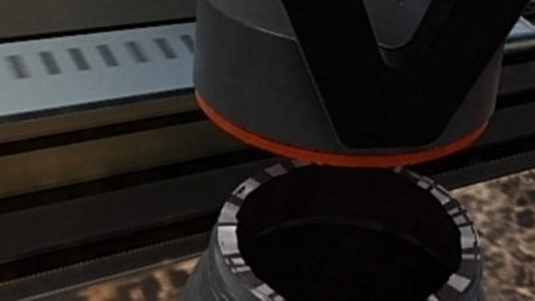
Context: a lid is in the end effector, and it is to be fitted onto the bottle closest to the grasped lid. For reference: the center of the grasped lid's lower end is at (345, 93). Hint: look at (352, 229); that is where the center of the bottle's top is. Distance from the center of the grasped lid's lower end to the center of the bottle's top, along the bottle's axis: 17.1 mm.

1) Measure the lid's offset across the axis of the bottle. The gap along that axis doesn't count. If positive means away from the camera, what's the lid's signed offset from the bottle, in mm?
+14.5 mm
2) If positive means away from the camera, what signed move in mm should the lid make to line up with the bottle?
-14.5 mm
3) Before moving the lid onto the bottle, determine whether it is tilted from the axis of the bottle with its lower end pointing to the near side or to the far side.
Near side
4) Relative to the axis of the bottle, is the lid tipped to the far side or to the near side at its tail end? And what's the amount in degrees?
Far side, 4.6 deg
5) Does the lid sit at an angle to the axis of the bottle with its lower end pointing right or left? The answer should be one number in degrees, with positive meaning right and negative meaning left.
1.3
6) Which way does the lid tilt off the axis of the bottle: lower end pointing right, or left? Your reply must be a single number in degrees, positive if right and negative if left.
1.3
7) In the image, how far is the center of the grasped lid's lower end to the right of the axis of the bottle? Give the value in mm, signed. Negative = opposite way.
-4.5
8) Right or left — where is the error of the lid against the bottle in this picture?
Left
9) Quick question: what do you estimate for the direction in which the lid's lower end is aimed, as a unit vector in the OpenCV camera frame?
[-0.15, 0.93, 0.34]
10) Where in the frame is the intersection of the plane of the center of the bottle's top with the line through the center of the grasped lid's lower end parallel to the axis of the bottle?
(334, 175)
